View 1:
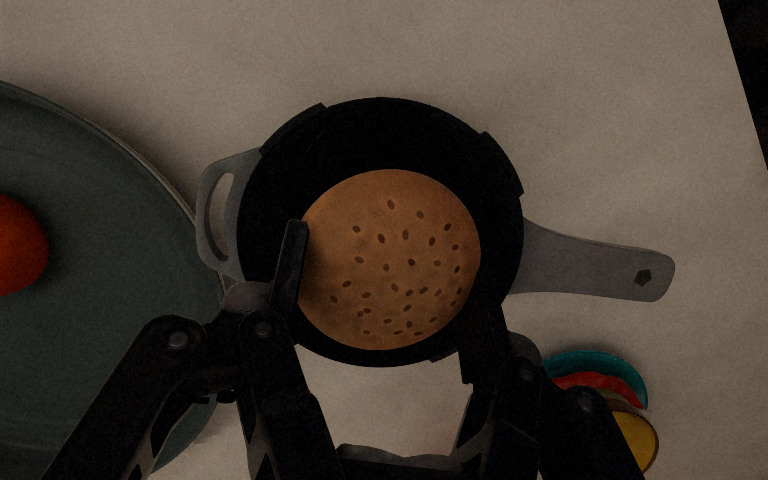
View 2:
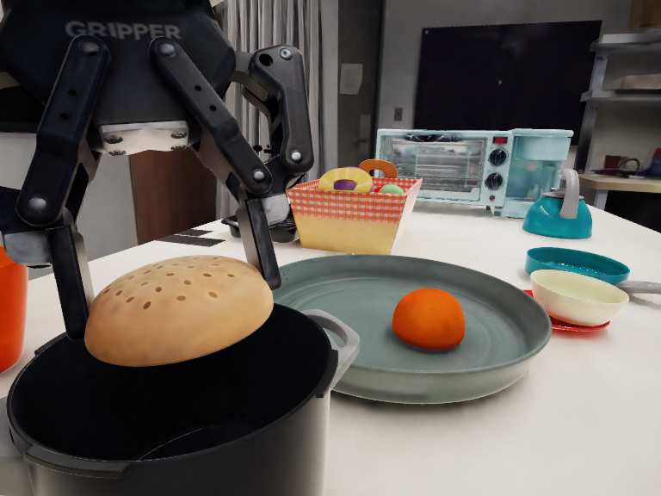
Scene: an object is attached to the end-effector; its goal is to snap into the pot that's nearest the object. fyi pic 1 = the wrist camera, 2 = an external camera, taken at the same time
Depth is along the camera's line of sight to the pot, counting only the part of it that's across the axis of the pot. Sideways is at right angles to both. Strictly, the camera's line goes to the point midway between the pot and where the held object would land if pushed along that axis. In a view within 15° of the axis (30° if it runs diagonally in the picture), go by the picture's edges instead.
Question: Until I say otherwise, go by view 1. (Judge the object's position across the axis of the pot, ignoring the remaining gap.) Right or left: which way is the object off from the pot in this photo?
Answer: It's off to the right.
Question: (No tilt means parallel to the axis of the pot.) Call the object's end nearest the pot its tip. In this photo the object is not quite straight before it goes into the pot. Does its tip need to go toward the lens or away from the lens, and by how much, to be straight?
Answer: Away from the lens, 3°
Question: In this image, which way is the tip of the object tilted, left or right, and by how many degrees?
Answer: Left, 4 degrees
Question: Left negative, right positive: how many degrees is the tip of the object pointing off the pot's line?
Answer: -4°
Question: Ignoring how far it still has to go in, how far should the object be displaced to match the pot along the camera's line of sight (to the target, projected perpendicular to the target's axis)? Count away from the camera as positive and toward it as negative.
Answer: +0.9 mm
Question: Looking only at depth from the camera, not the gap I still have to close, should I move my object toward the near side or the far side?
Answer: Toward the far side.
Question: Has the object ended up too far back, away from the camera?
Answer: No
